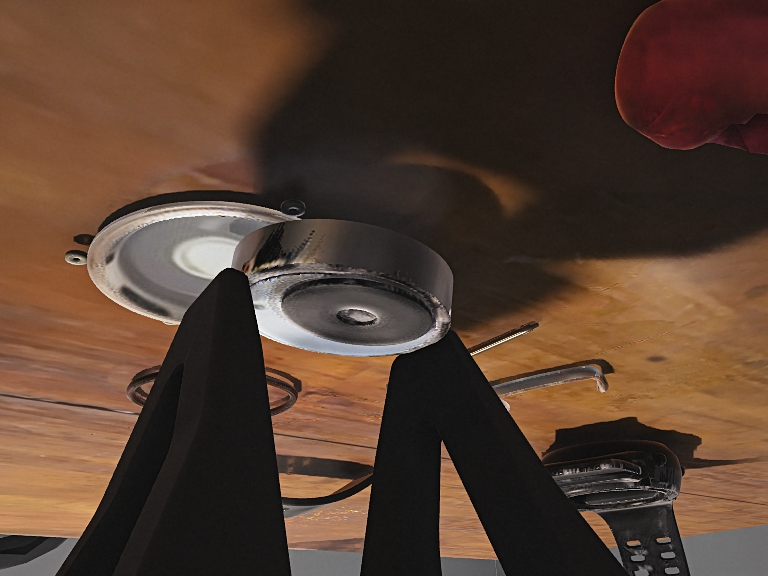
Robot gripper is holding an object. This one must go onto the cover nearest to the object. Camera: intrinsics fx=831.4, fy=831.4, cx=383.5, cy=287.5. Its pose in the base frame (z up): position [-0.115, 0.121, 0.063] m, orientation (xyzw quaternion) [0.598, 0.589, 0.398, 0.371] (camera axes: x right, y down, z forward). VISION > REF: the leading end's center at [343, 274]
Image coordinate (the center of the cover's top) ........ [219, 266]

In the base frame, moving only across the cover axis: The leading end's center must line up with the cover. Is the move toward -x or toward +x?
+x

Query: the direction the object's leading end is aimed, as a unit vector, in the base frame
[0.02, 0.13, -0.99]

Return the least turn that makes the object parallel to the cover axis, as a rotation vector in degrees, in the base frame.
[-8, 1, 0]

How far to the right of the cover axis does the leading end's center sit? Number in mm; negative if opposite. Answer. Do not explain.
20.0

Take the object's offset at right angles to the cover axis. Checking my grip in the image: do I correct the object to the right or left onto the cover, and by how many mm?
Left, 20.0 mm

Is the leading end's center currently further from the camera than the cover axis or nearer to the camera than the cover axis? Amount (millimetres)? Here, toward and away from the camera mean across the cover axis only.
5.7 mm nearer

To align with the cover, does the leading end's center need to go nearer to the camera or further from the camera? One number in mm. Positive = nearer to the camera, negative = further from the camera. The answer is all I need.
-5.7

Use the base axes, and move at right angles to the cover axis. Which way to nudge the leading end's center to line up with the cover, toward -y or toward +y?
-y

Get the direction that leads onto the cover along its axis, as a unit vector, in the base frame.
[0.00, 0.00, -1.00]

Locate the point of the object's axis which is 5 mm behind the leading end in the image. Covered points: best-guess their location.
[339, 303]

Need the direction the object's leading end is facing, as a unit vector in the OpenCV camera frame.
[0.09, -0.90, 0.43]

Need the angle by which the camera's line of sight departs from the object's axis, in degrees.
64

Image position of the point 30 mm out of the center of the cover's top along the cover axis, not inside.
[210, 446]

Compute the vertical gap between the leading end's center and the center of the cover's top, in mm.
3.9

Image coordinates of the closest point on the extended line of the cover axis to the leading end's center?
[218, 287]

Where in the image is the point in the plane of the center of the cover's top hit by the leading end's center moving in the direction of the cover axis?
[342, 252]
